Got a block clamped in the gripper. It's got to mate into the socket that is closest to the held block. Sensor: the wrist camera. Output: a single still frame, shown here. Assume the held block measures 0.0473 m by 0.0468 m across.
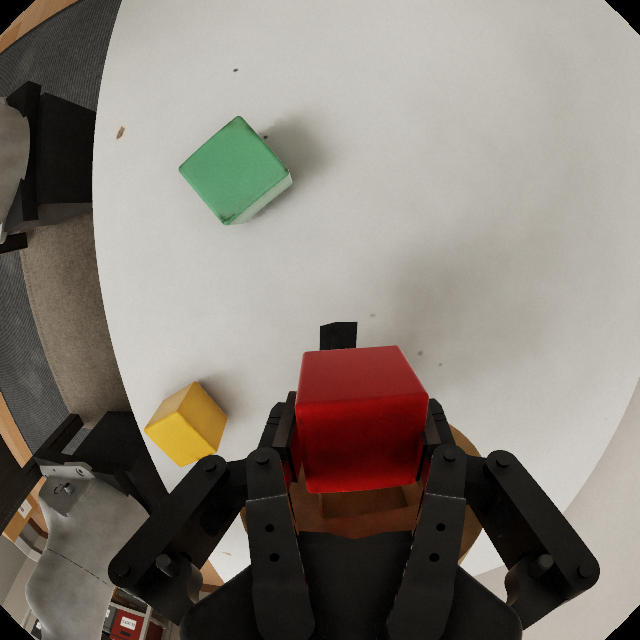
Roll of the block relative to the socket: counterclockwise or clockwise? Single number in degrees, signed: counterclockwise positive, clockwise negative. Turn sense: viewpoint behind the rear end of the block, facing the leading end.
-3.0
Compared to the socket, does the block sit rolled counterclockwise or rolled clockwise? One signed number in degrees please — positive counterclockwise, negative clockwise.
-3.0
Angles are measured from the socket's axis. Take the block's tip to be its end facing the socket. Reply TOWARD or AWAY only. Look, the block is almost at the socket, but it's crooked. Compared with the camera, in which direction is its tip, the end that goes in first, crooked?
TOWARD
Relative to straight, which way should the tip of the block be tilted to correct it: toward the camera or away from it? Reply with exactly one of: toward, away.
away
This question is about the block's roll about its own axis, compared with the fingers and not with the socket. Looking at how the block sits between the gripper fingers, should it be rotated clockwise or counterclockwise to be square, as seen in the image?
Clockwise
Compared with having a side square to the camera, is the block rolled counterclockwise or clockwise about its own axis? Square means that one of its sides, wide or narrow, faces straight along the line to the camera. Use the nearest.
Counterclockwise
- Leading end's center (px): [357, 455]
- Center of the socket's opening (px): [365, 474]
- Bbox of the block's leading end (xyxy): [307, 422, 416, 495]
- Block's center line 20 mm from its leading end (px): [357, 423]
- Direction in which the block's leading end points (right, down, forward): [0.07, 0.95, 0.30]
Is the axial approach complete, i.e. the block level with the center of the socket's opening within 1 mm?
No
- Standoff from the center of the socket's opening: 15.2 mm
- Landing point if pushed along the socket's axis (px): [357, 475]
